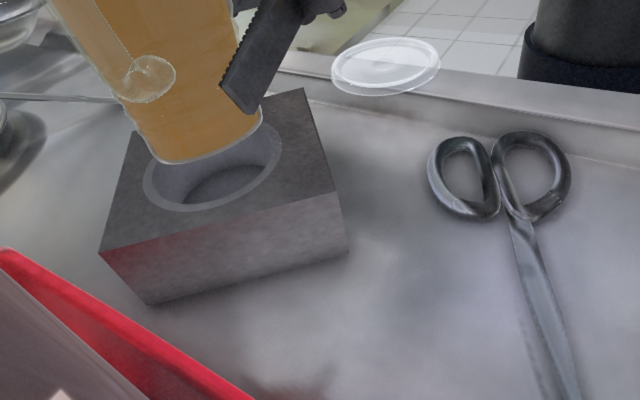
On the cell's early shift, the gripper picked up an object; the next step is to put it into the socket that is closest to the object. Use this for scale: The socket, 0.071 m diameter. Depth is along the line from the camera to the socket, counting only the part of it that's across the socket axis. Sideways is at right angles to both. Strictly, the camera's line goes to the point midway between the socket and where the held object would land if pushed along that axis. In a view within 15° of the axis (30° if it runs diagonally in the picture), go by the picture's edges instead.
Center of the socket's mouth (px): (212, 158)
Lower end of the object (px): (210, 137)
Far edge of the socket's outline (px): (199, 129)
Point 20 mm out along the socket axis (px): (198, 130)
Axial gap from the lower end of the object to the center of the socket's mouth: 8.8 mm
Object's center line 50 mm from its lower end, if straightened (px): (173, 53)
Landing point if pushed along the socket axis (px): (216, 149)
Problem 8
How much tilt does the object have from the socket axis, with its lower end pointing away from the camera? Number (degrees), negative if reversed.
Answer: -13
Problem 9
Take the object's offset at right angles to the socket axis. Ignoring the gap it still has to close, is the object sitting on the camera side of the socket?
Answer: No
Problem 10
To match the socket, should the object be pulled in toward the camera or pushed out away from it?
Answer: Pulled in
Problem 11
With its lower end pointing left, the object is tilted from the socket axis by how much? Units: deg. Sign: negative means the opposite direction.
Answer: 0
